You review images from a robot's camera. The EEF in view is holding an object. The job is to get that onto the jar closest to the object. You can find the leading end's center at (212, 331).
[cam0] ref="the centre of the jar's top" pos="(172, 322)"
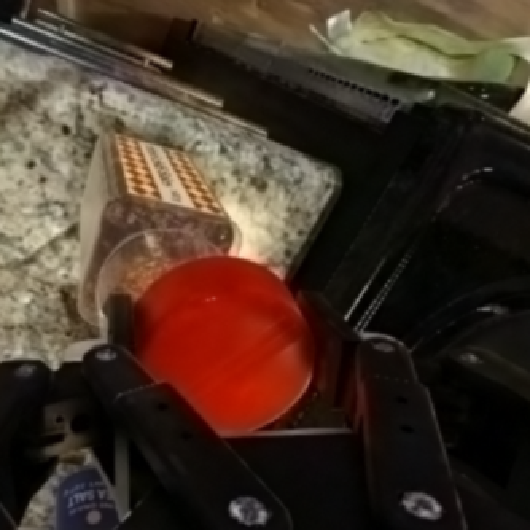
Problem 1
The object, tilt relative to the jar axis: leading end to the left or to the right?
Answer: Right

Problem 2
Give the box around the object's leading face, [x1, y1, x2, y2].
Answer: [127, 255, 296, 395]

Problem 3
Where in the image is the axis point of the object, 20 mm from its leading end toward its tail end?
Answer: (224, 369)

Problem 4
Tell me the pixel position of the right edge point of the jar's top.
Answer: (242, 298)

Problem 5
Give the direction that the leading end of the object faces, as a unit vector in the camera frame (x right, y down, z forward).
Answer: [-0.08, -0.47, 0.88]

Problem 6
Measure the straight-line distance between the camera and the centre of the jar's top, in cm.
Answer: 17.9 cm

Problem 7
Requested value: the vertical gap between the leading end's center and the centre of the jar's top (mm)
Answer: 8.2 mm

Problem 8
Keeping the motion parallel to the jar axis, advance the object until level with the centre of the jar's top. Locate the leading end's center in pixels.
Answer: (206, 317)
